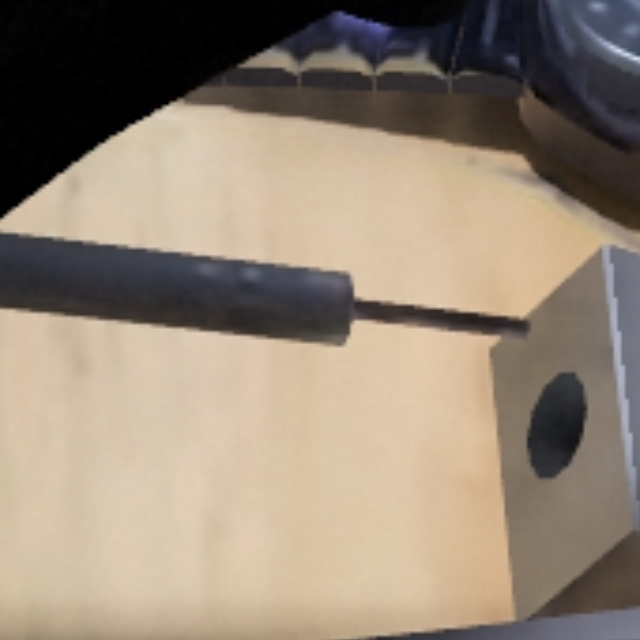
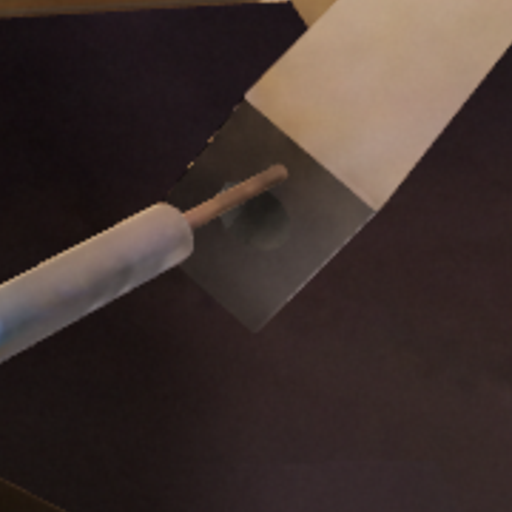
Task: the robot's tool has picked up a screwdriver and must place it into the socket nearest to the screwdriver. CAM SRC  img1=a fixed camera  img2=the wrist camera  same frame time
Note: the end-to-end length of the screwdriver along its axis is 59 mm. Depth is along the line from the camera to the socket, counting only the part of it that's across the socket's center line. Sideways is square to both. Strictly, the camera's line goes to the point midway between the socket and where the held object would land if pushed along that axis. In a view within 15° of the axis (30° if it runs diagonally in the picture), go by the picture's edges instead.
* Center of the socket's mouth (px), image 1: (556, 425)
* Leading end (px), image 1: (526, 329)
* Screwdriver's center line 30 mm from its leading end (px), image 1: (140, 285)
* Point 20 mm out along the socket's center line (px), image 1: (328, 360)
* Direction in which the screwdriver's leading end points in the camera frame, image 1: [0.92, 0.10, 0.38]
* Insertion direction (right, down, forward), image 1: [0.80, 0.23, 0.56]
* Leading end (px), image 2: (281, 172)
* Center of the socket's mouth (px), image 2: (252, 215)
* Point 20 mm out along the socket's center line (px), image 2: (141, 341)
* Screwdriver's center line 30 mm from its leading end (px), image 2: (35, 303)
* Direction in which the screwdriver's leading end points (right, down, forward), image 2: [0.75, -0.32, 0.58]
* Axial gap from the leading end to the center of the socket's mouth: 1.4 mm
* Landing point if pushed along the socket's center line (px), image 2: (288, 163)
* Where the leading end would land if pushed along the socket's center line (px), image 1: (541, 333)
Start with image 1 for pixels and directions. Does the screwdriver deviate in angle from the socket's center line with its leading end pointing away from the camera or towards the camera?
Towards
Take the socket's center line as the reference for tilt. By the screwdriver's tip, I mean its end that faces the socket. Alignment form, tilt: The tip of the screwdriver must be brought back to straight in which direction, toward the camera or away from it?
The tip must be brought back 11° away from the camera.
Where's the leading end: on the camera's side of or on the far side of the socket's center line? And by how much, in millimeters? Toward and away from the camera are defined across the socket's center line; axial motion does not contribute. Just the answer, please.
Far side, 6.0 mm
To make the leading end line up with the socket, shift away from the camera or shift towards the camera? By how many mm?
Towards, 6.0 mm
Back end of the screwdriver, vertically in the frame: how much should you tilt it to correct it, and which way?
9°, up
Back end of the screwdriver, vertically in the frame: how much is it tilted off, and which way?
9°, down
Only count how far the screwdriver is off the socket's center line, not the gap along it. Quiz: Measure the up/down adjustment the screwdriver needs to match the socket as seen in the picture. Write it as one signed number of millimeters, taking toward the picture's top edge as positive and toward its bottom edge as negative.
-6.3 mm
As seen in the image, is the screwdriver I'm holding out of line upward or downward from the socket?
upward
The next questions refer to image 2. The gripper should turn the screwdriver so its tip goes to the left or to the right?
So the tip goes to the left.
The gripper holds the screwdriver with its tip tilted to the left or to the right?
The tip is tilted to the right.
